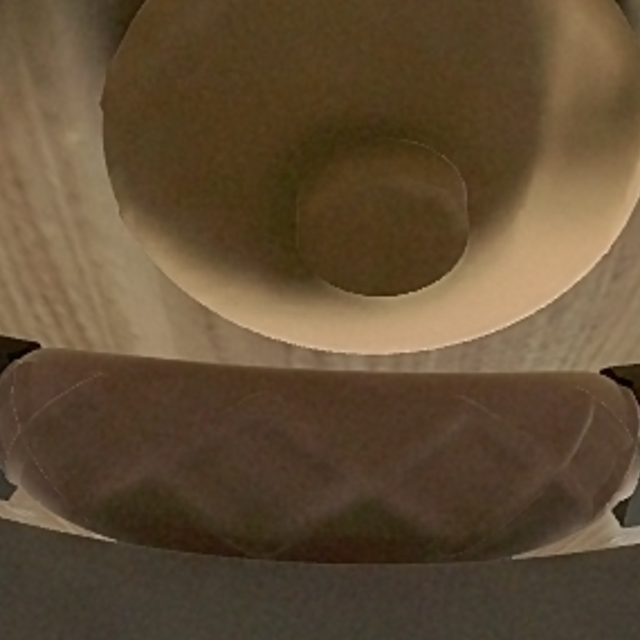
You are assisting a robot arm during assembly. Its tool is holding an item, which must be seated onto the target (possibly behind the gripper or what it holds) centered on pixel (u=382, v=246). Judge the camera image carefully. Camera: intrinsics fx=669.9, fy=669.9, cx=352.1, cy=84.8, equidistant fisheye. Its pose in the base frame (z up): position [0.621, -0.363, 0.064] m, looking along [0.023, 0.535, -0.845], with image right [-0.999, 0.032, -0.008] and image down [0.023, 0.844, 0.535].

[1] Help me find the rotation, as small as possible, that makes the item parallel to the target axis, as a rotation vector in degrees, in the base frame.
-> [31, -2, 0]
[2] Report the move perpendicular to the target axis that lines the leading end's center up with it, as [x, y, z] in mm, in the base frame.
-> [-8.3, 0.3, 0.0]
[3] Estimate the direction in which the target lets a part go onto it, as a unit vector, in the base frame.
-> [0.00, 0.00, -1.00]
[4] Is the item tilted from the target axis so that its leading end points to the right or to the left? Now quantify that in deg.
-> right, 1°
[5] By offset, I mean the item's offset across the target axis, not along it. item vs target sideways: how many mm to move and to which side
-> 8.4 mm, right
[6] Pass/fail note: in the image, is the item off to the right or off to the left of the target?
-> Off to the left
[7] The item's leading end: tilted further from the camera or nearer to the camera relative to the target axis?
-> nearer
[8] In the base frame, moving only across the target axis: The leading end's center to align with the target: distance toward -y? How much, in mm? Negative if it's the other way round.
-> -0.3
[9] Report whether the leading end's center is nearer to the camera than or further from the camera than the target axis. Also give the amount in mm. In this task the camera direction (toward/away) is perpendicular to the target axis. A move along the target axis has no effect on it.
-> 0.0 mm
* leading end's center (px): (319, 376)
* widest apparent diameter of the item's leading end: 586 px
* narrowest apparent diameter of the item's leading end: 28 px
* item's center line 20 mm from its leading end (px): (313, 531)
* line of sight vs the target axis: 46°
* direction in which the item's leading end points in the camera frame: [0.03, -0.90, 0.44]
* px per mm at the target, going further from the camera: 4.7
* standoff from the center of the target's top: 22.9 mm
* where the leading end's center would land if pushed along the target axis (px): (325, 245)
